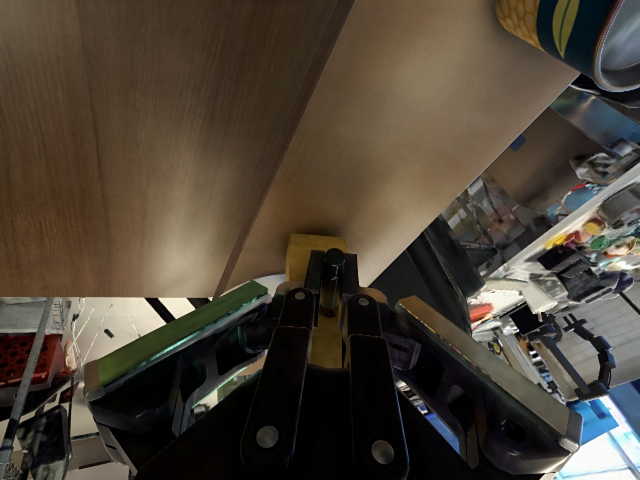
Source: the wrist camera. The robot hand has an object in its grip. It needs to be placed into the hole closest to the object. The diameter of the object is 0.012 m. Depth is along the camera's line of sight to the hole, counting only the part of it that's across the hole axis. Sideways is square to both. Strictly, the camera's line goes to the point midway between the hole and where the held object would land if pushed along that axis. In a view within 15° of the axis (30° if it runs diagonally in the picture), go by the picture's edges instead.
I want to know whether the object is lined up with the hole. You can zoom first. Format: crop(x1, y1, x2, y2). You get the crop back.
crop(290, 240, 390, 340)
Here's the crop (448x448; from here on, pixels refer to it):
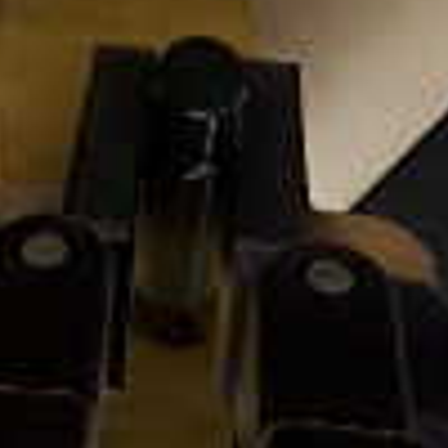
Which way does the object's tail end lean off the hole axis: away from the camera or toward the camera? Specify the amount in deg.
toward, 11°
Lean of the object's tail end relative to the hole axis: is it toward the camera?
yes
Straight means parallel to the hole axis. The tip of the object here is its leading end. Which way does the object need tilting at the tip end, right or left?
Left
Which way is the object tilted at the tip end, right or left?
Right
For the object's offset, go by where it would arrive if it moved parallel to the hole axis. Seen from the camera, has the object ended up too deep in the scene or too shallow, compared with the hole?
Too deep
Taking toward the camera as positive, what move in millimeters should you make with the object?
2.7 mm
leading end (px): [177, 268]
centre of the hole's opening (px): [172, 296]
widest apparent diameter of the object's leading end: 89 px
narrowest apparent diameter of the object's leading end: 84 px
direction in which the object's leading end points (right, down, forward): [-0.02, 0.53, 0.85]
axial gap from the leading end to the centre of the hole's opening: 2.6 mm
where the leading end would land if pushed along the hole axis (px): [173, 277]
